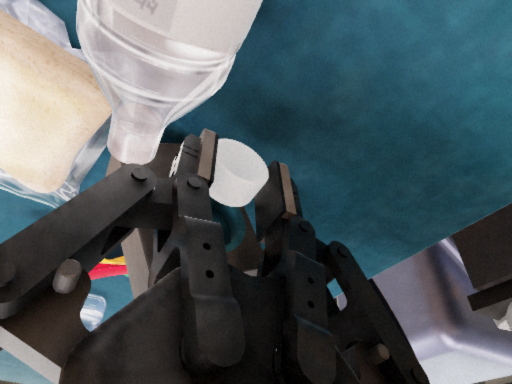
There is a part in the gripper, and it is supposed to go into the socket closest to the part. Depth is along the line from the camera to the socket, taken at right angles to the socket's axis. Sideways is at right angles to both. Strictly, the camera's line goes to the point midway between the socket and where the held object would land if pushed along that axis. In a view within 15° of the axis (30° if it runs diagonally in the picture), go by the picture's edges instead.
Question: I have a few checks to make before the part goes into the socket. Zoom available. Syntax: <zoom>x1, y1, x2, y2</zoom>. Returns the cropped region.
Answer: <zoom>140, 140, 290, 290</zoom>
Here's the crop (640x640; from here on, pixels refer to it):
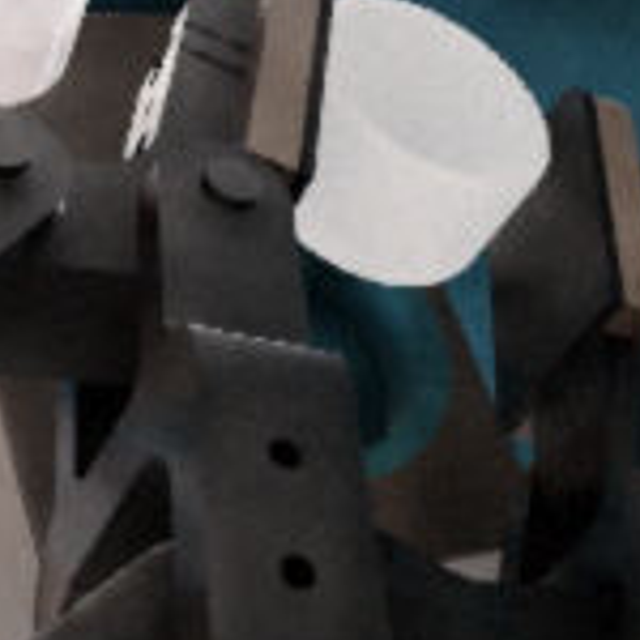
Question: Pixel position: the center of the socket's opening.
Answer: (304, 335)
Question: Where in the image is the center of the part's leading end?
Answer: (360, 192)
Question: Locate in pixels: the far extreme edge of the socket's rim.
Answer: (359, 256)
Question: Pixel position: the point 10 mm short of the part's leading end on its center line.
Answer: (400, 134)
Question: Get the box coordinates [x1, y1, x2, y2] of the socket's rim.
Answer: [177, 227, 422, 453]
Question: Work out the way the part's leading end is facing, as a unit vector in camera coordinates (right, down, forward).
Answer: [-0.50, 0.66, 0.56]
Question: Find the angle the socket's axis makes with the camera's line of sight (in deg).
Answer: 39.5
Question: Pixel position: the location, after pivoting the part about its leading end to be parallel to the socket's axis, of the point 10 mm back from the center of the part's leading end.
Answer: (396, 141)
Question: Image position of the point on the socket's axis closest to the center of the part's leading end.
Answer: (381, 230)
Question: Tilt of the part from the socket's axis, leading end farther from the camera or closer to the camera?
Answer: Closer
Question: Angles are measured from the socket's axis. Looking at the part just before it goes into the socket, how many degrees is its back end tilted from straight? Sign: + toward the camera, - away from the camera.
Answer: -8.3°
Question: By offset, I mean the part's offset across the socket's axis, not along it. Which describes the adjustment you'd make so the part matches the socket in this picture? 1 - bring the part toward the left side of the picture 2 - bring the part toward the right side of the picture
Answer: 2
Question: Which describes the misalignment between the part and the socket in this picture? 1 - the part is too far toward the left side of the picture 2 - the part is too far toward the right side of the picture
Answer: 1
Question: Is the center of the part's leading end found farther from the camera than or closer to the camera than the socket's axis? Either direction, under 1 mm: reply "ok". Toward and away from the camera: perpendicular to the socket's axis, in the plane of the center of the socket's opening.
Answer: Farther
